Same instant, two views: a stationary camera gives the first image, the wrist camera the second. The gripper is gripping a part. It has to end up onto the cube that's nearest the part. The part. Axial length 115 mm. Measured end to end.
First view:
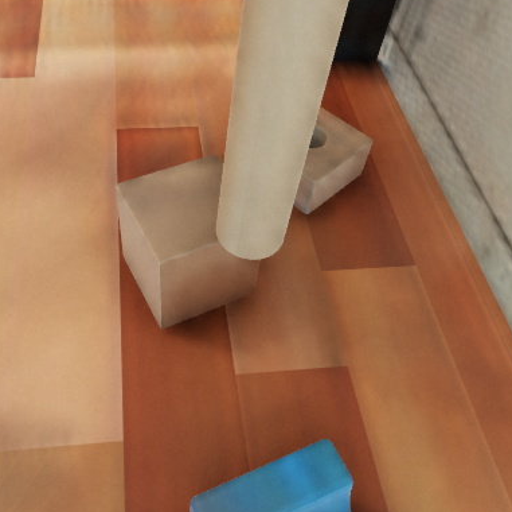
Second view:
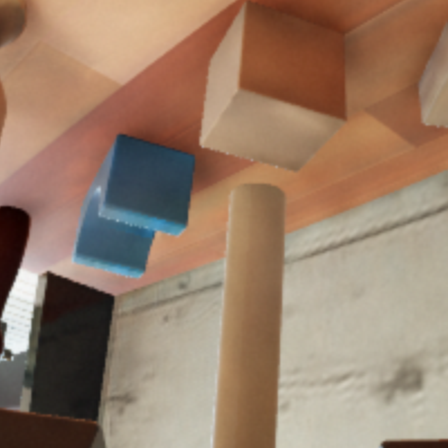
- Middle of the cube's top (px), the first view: [190, 203]
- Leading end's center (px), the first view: [249, 233]
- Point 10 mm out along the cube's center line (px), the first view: [191, 173]
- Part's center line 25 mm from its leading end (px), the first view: [268, 148]
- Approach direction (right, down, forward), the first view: [-0.05, 0.58, 0.81]
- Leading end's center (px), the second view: [258, 195]
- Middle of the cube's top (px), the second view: [270, 134]
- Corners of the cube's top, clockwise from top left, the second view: [237, 87], [348, 122], [297, 173], [198, 146]
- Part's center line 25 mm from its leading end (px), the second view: [254, 280]
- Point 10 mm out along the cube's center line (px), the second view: [268, 168]
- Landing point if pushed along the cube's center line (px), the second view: [259, 174]
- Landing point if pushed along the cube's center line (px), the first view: [246, 252]
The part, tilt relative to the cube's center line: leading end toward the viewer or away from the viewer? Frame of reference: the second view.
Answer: Toward
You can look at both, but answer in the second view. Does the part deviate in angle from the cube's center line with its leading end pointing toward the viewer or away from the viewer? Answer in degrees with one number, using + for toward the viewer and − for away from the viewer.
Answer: 1.7
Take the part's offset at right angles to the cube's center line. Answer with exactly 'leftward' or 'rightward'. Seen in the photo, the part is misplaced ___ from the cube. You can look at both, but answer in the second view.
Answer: leftward
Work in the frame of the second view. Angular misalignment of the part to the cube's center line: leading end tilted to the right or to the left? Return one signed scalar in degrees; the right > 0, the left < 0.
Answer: -1.0
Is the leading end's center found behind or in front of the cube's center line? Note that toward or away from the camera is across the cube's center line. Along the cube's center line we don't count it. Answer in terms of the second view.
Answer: Behind
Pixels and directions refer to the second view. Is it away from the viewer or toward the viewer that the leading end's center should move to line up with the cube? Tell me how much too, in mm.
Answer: Toward, 20.1 mm
